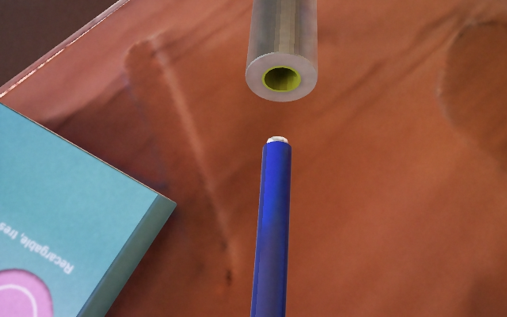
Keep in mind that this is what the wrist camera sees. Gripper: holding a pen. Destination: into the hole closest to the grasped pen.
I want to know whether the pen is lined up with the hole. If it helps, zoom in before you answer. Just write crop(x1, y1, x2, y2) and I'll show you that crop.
crop(190, 0, 470, 280)
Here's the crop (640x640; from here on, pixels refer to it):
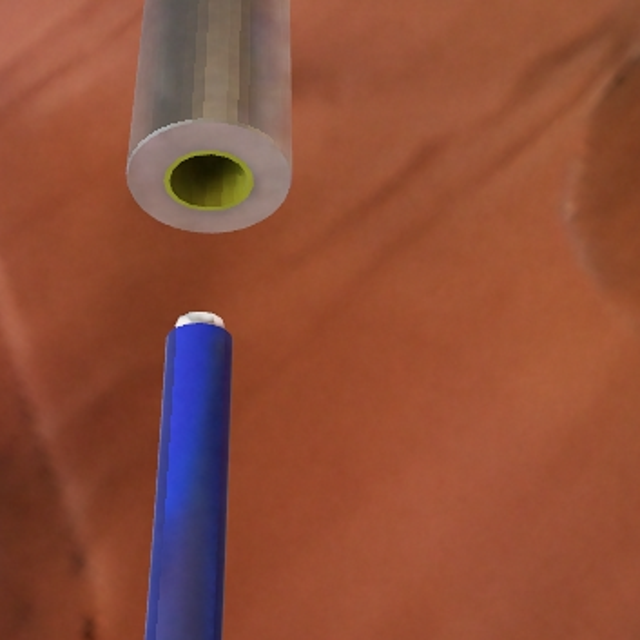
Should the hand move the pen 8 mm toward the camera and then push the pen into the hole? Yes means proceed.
No. That move goes the wrong way. Tilt the pen's tail end 3 degrees toward the camera, pivoting on its leading end. Move the pen 8 mm away from the camera. Then guide it straight in.
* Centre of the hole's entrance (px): (208, 181)
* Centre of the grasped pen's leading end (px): (200, 323)
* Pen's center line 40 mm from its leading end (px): (183, 607)
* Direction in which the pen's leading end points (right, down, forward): [0.08, -0.89, 0.45]
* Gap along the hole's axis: 33 mm
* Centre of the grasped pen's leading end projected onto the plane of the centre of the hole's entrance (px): (208, 149)
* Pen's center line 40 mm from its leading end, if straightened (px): (187, 603)
